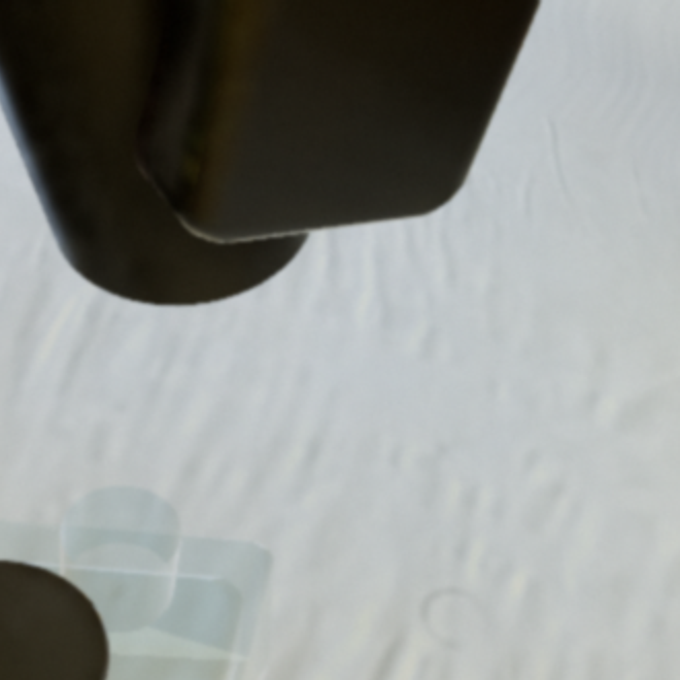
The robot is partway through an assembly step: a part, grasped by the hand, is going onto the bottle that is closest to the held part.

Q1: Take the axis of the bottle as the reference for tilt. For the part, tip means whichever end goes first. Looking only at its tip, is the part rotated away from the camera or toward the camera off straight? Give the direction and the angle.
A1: Away from the camera, 8°
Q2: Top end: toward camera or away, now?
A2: toward
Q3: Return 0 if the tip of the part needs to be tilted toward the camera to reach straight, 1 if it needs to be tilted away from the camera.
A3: 0
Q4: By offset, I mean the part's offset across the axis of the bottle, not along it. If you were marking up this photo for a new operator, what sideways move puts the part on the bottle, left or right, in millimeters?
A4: Left, 2.9 mm
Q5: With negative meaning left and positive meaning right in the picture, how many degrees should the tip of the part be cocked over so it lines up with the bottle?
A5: -14°
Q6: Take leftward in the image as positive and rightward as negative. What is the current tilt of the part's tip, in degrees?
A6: -14°
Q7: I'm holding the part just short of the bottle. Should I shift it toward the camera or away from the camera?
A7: I should shift it away from the camera.
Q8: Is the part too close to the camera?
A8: Yes.
